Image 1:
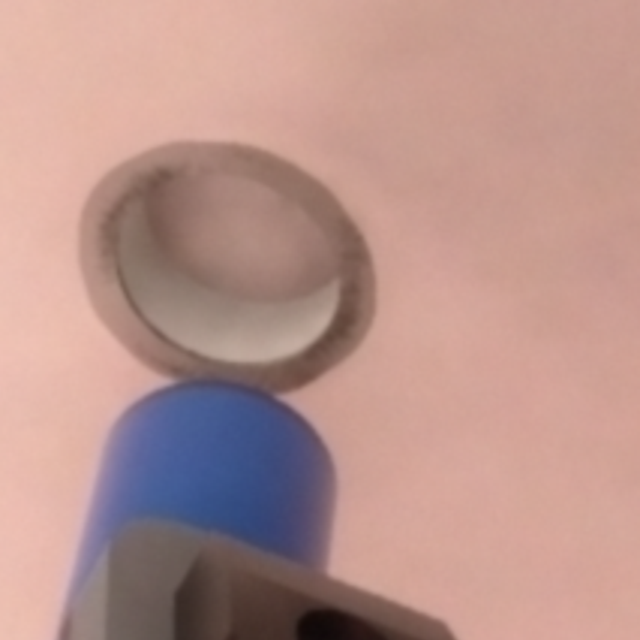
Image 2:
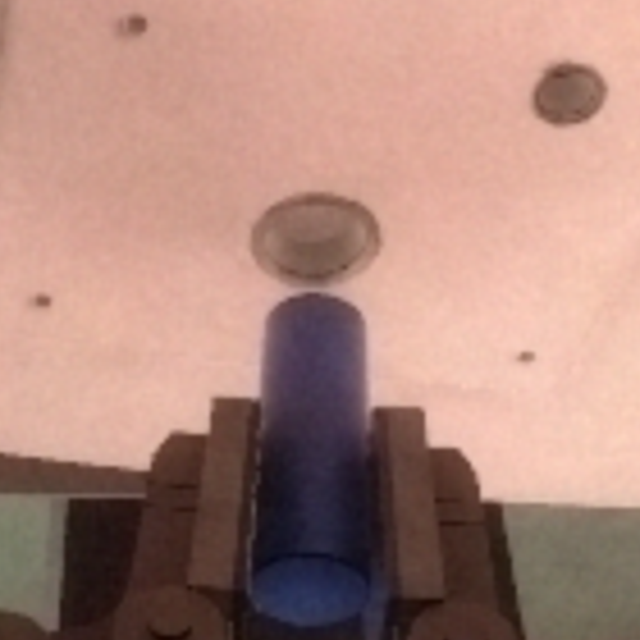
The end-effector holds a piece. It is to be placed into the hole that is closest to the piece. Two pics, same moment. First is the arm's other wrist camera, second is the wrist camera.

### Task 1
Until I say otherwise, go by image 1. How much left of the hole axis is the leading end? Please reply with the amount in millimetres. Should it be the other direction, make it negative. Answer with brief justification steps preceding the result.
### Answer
Leading end at [218, 477], hole at [226, 272]
Gap along the axis ≈ 23.7 mm
Pushed straight in, it lands at [287, 282]
Its miss has a component of 60.2 px right
Scale that way ≈ 13.67 px/mm
Offset = 60.2 / 13.67 = 4.4 mm
=> -4.4
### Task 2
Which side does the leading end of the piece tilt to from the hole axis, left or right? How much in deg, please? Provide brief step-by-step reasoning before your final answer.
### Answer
Leading end at [218, 477]
10 mm back along its center line: [201, 568]
If it were straight, that would be at [185, 571]
The difference has a component of 14.4 px right
At about 15.81 px/mm, that's 14.4 / 15.81 = 0.9 mm
Its back end leans asin(0.9 / 10) = 5° that way, so its leading end points left
=> Left, 5°
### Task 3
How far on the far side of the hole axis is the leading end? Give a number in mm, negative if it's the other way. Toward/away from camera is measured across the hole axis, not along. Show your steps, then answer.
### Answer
Image 1: leading end at [218, 477], hole at [226, 272]
Image 2: leading end at [315, 329], hole at [316, 241]
Let g be the gap along the axis, d the offset away from image 1's camera, and s the offset to the right in image 1
s ≈ 4.4 mm
In image 1 it looks 12.8 mm out along the axis: 0.58 g + 0.81 d - 0.01 s = 12.8
In image 2 it looks -1.2 mm across the axis (right is positive): 1.0 d - 0.02 s = -1.2
Solving: g = 23.7 mm, d = -1.1 mm
=> -1.1
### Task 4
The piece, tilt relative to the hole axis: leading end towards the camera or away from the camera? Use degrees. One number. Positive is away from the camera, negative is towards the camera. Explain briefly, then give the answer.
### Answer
If it were straight, the piece would be seen about 39° from end-on
It's seen about 36° from end-on
Its back end leans 39 - 36 = 3° towards the camera, so its leading end points away from the camera
=> 3
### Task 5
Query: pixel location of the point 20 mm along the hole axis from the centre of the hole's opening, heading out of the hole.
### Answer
[164, 432]
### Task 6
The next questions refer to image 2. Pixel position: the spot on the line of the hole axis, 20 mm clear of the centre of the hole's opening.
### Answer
[323, 329]
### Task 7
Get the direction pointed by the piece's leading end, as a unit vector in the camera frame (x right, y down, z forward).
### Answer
[0.00, -0.55, 0.83]
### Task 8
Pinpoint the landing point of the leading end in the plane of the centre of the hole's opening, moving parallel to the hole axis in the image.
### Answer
[307, 223]
